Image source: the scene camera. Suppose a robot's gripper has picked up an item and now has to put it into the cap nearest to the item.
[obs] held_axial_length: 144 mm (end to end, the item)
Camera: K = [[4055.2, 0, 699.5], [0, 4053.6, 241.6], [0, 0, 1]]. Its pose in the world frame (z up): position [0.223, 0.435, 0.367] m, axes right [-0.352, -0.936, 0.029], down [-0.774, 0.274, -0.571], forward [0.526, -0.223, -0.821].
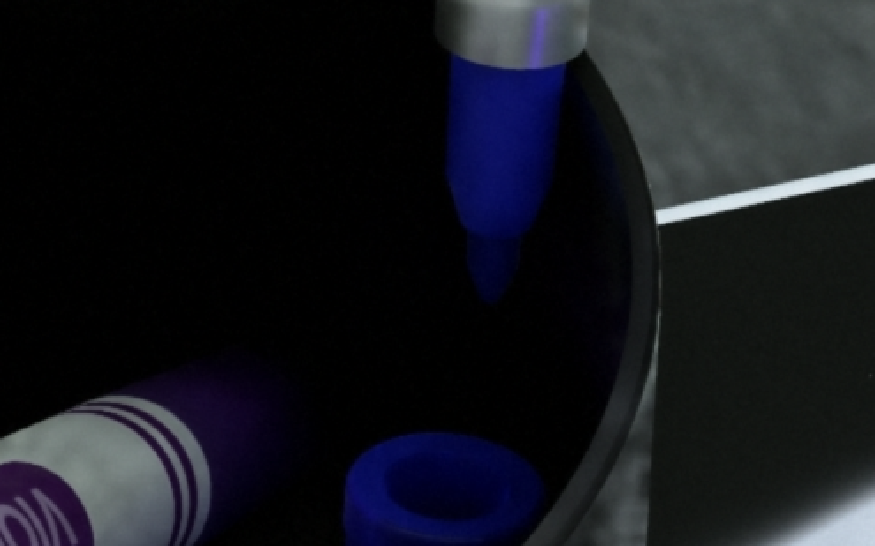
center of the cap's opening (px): (447, 484)
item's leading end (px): (489, 298)
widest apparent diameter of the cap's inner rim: 119 px
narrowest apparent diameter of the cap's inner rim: 65 px
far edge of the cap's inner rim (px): (450, 452)
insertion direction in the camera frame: [-0.10, 0.87, 0.49]
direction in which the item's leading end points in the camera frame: [-0.09, 0.87, 0.48]
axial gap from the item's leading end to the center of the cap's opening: 1.6 cm
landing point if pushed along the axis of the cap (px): (474, 466)
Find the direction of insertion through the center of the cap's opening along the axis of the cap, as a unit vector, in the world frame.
[-0.38, 0.23, -0.90]
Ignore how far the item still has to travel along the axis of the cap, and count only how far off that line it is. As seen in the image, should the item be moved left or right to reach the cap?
Left
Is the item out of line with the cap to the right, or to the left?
right
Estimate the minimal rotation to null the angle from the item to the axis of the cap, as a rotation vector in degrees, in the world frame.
[0, -1, 0]
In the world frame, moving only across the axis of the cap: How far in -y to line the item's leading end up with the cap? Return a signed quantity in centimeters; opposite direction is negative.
-0.3
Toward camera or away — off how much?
3 mm away from the camera.
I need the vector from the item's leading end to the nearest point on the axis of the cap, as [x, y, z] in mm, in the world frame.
[-1.7, 2.8, 1.4]
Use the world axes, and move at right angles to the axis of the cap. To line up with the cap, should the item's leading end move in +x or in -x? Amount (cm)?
0.2 cm -x
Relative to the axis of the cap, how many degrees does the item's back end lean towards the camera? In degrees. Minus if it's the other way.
-1
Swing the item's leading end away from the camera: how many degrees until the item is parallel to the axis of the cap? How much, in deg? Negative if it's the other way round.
1
